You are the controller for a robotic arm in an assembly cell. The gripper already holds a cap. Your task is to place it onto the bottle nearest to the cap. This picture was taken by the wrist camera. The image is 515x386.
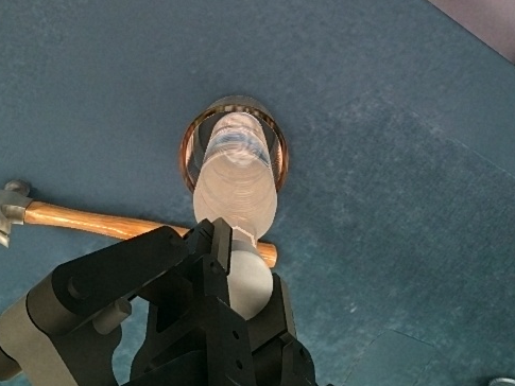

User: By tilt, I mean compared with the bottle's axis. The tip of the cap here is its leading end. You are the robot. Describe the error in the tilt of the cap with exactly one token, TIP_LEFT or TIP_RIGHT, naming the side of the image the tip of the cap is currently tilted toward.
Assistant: TIP_LEFT
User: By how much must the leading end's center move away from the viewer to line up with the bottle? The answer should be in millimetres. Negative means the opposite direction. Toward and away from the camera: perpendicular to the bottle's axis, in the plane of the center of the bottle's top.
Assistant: 6.6
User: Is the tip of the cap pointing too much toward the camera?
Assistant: No
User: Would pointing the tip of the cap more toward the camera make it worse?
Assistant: No
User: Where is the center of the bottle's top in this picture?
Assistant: (232, 248)
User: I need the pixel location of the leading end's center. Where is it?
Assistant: (230, 273)
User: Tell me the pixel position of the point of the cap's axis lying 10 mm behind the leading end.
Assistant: (234, 283)
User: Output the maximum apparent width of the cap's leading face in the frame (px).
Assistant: 72
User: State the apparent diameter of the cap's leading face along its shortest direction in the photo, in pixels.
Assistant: 66
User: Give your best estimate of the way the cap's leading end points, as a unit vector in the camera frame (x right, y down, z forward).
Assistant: [-0.19, -0.13, 0.97]
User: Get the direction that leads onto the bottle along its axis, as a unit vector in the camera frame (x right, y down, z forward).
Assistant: [0.01, -0.26, 0.97]
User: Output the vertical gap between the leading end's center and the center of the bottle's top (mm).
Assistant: 34.5
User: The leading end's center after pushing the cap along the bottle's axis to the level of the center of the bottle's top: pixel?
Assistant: (233, 236)
